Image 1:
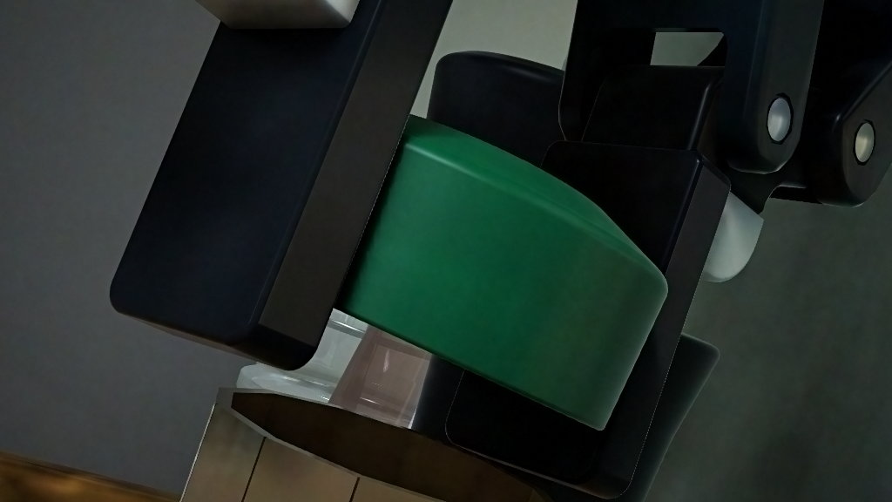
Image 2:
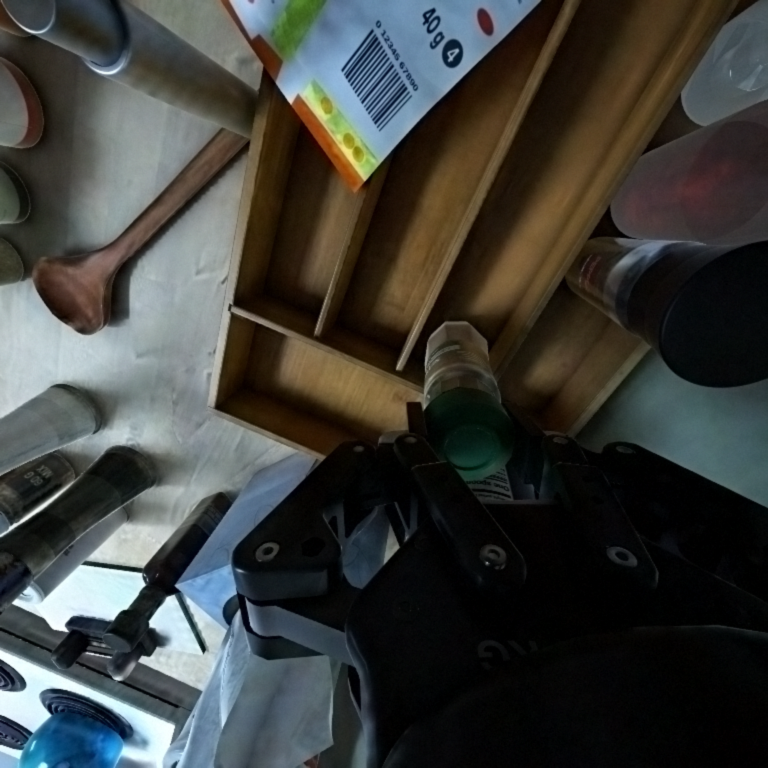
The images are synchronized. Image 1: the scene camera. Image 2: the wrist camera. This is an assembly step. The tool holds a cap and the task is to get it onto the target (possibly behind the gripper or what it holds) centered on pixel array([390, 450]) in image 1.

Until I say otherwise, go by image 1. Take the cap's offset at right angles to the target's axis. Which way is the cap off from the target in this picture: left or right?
left

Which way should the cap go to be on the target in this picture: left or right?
right

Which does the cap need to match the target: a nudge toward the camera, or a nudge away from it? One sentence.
It needs a nudge toward the camera.

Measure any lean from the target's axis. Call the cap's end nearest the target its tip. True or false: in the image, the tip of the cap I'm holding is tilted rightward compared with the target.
False

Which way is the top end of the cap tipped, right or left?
It's tipped right.

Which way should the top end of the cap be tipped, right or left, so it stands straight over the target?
It should be tipped left.

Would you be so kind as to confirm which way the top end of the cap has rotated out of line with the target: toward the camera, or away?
Away

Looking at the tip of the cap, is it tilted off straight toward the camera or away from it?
Toward

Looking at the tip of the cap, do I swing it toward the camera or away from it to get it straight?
Away
